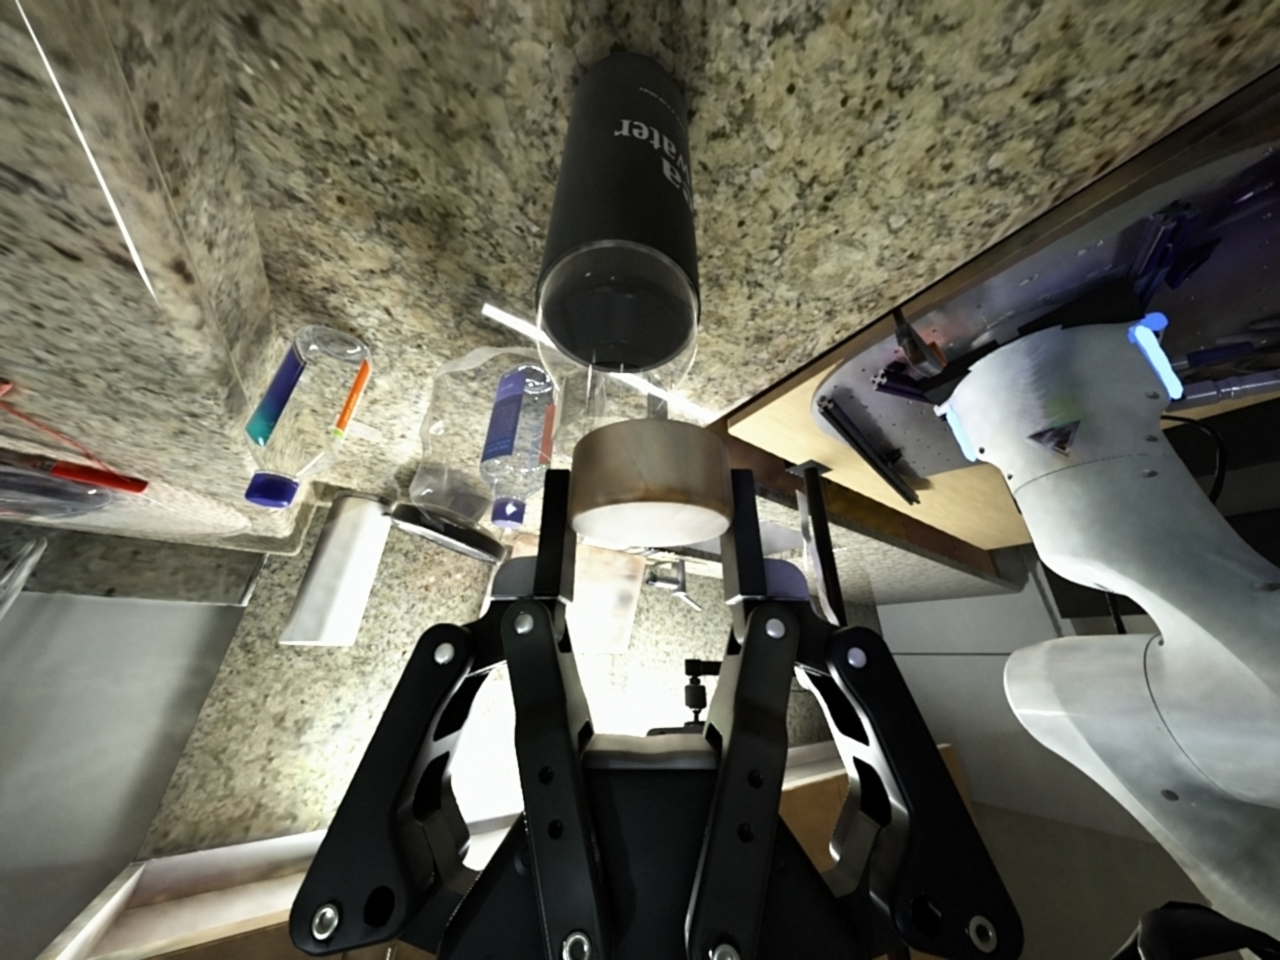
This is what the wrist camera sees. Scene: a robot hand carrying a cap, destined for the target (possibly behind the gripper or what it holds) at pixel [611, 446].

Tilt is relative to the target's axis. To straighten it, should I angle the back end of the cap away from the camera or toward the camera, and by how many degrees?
Toward the camera, 2 degrees
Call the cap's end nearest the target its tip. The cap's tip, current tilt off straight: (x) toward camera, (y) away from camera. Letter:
x
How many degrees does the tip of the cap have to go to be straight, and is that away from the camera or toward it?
2°, away from the camera
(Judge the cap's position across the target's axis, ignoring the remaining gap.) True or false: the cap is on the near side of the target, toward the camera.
True
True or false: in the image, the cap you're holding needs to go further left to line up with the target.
True
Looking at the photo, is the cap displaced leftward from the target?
No
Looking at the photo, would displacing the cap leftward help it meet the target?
Yes
